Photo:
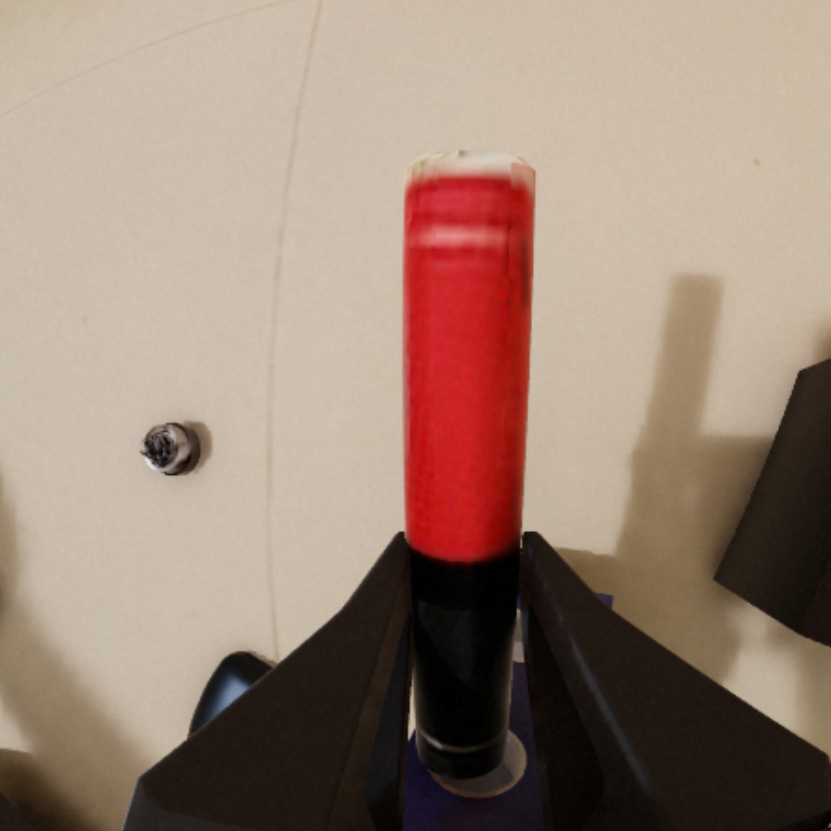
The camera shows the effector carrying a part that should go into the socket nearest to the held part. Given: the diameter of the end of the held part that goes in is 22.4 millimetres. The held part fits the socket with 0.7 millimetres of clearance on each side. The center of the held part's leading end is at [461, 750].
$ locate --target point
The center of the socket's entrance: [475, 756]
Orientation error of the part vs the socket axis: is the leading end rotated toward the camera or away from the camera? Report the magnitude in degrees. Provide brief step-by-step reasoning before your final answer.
If it were straight, the part would be seen about 35° from end-on
It's seen about 40° from end-on
Its rear end leans 40 - 35 = 5° away from the camera, so its leading end points toward the camera
So: toward, 5°
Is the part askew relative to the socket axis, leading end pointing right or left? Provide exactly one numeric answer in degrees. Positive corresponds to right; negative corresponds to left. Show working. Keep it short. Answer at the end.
Leading end at [461, 750]
50 mm back along its center line: [462, 596]
If it were straight, that would be at [476, 609]
The difference has a component of 16.4 px left
At about 4.97 px/mm, that's 16.4 / 4.97 = 3.3 mm
Its rear end leans asin(3.3 / 50) = 4° that way, so its leading end points right
So: +4
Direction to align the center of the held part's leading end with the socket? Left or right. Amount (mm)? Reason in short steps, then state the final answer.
Leading end at [461, 750], socket at [475, 756]
Gap along the axis ≈ 2.8 mm
Pushed straight in, it lands at [460, 756]
Its miss has a component of 15.2 px left
Scale that way ≈ 3.9 px/mm
Offset = 15.2 / 3.9 = 3.9 mm
So: right, 3.9 mm
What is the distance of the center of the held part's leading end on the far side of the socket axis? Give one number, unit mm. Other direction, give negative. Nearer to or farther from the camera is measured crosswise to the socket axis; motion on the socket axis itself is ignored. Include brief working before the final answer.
Leading end at [461, 750], socket at [475, 756]
Gap along the axis ≈ 2.8 mm
Pushed straight in, it lands at [460, 756]
Its miss has a component of 1.3 px toward the camera
Scale that way ≈ 2.99 px/mm
Offset = 1.3 / 2.99 = 0.4 mm
So: -0.4
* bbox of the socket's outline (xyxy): [429, 722, 521, 793]
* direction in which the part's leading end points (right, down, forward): [-0.02, 0.98, 0.22]
